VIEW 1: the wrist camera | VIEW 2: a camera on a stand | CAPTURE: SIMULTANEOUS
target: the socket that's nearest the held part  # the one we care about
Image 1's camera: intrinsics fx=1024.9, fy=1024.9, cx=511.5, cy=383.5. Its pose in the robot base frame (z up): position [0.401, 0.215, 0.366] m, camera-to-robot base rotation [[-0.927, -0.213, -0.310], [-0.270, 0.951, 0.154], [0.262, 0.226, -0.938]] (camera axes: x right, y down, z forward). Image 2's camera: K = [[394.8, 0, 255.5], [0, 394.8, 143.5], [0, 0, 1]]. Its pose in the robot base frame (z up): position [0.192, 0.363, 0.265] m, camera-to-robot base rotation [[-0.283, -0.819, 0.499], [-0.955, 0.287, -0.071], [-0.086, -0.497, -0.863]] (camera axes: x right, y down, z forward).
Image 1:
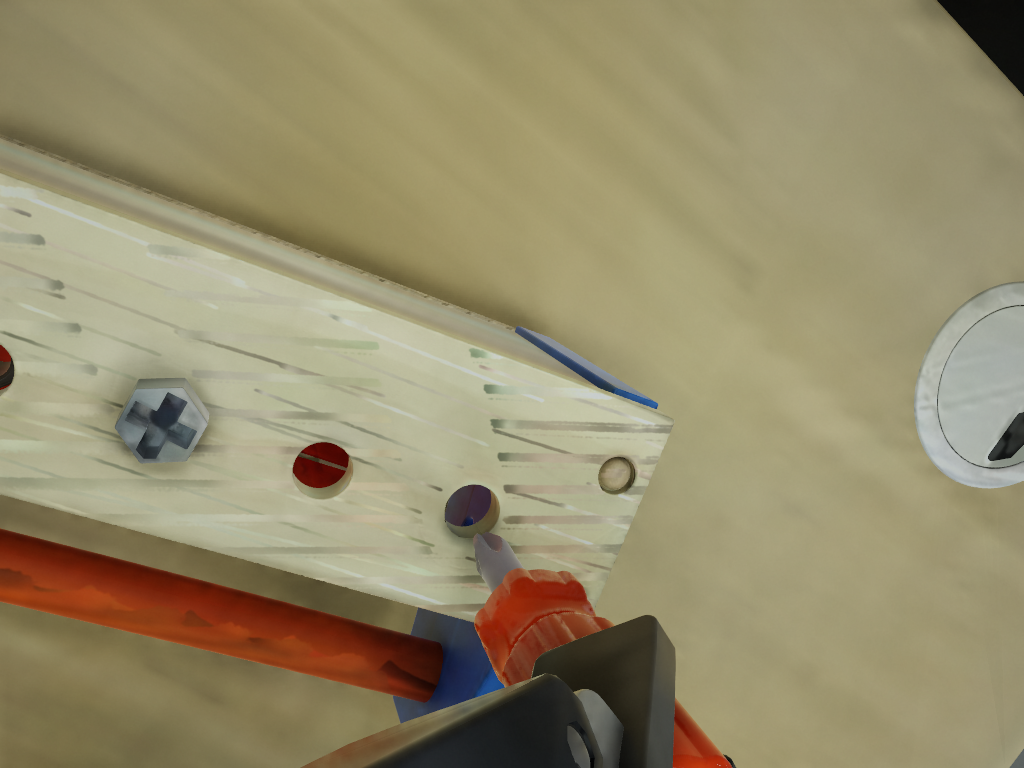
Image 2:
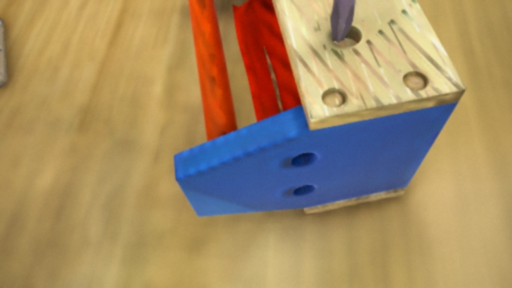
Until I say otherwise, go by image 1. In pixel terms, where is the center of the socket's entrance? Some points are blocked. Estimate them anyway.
(472, 511)
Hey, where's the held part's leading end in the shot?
(482, 540)
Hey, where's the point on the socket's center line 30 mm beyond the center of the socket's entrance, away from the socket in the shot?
(501, 556)
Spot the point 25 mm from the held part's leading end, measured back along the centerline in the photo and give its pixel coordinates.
(502, 572)
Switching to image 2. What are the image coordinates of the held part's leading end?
(338, 39)
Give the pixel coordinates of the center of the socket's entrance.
(346, 35)
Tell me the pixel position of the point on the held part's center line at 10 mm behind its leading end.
(341, 23)
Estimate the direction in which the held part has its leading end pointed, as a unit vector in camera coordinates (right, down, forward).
[0.05, 0.56, 0.83]
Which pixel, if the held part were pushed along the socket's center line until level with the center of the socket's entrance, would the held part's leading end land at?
(337, 44)
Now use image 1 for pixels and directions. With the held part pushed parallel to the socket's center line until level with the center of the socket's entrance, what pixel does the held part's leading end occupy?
(479, 536)
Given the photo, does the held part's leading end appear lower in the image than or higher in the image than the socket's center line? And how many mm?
Lower, 7.0 mm
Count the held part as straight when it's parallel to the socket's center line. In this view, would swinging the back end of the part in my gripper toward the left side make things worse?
Yes
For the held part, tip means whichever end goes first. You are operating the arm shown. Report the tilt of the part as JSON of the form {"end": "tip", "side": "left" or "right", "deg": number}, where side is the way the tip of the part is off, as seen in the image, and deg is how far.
{"end": "tip", "side": "right", "deg": 2}
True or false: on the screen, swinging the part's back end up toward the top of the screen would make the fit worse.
True
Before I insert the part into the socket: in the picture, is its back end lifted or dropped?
Lifted
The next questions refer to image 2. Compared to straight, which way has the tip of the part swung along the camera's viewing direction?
Toward the camera
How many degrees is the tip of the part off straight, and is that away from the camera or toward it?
4°, toward the camera
